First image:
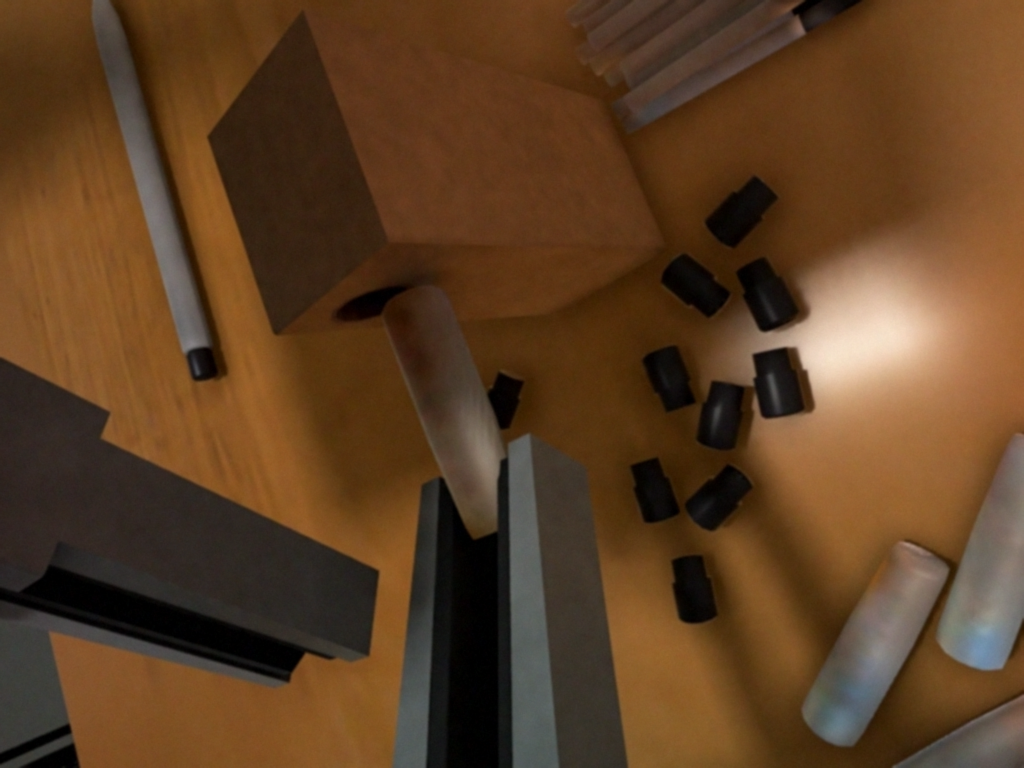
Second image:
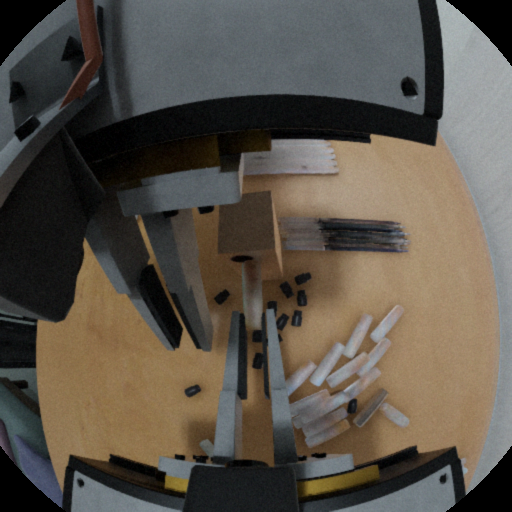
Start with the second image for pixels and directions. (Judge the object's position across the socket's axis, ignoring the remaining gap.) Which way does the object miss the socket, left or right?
right
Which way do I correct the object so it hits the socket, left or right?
left
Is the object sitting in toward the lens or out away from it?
out
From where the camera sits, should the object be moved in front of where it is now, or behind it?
in front
